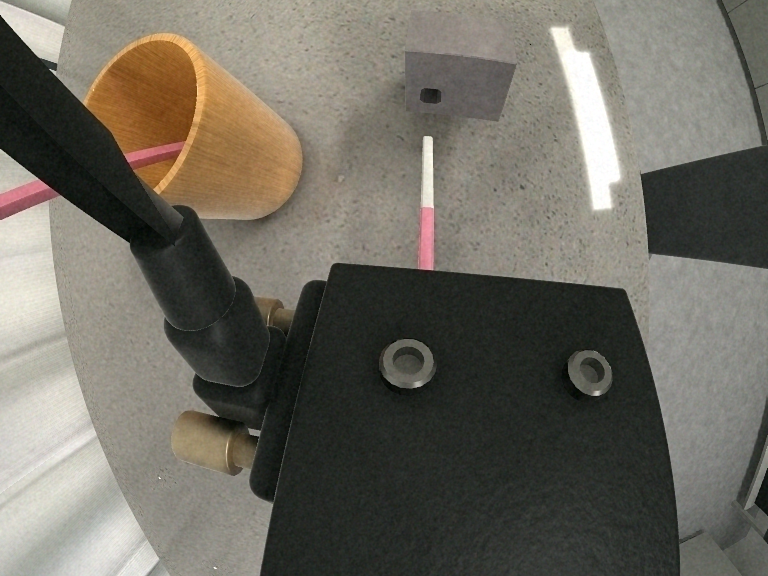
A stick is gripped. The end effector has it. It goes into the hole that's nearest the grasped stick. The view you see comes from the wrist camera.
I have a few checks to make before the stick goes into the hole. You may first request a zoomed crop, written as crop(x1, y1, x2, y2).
crop(350, 70, 480, 200)
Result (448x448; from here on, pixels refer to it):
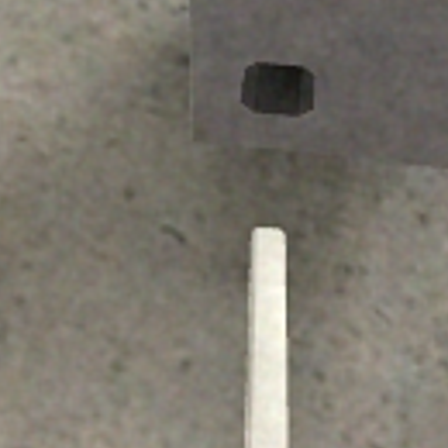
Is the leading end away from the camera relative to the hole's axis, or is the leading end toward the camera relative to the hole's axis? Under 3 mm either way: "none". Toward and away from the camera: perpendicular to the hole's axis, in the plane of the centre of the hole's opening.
away
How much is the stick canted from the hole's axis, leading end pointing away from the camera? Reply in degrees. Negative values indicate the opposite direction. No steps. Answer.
-1
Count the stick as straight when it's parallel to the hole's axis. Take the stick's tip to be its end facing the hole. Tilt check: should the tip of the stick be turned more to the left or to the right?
right
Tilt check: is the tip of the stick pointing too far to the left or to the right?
left
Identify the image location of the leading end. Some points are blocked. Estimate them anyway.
x=267, y=234
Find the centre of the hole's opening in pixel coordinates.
x=278, y=89
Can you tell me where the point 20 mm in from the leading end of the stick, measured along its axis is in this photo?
x=266, y=350
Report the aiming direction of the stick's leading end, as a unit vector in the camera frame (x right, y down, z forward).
[0.06, -0.97, 0.24]
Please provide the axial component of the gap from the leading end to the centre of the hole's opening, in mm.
24.1
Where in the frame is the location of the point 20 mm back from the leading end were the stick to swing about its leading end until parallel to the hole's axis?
x=257, y=348
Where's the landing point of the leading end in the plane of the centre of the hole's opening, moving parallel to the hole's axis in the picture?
x=277, y=115
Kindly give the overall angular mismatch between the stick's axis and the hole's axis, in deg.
4
